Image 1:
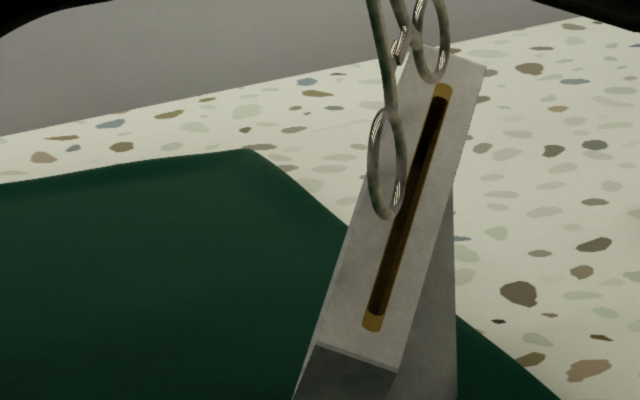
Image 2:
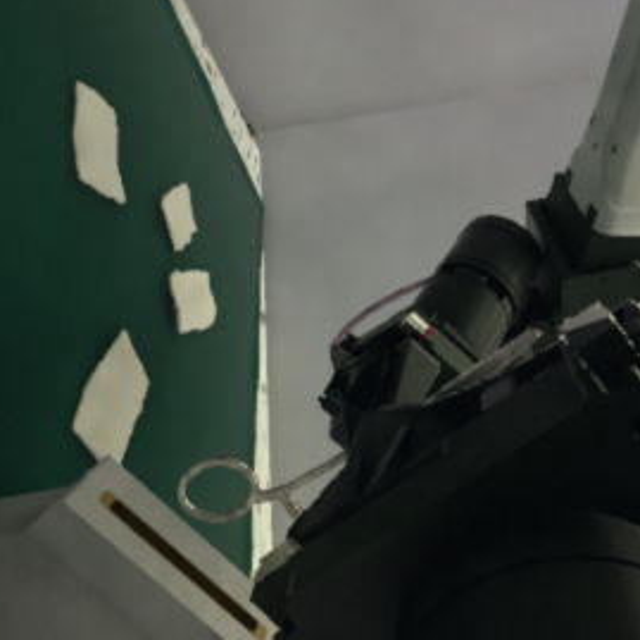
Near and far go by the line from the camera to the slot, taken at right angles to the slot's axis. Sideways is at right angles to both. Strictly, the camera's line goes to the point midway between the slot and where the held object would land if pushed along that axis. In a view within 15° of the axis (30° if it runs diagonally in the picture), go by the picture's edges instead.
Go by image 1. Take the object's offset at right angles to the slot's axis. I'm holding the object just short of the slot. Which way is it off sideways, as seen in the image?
Left.
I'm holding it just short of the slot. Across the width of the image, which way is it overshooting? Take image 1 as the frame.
To the left.
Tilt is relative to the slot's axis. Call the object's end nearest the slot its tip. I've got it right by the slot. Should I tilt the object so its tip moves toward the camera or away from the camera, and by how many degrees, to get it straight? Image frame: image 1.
Tip away from the camera, 3°
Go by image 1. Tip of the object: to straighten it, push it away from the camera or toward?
Away
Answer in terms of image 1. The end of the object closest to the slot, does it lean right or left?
It leans right.
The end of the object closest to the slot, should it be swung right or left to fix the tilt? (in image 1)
It should be swung left.
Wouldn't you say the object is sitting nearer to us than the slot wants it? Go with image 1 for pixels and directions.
No
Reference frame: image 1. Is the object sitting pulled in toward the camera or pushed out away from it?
Pushed out away from the camera, 6 mm.
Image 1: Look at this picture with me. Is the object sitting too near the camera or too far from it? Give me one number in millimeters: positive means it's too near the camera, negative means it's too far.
-6 mm
